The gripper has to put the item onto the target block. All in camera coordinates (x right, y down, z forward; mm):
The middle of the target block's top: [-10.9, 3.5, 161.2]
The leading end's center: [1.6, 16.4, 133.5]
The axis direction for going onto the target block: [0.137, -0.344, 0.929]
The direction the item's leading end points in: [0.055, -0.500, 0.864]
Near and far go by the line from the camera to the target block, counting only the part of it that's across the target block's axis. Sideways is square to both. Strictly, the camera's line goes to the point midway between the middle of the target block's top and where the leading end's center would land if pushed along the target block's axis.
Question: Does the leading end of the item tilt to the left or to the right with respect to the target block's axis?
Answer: left
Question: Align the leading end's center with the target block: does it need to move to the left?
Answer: yes
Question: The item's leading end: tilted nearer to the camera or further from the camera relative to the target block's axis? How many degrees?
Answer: 7° nearer
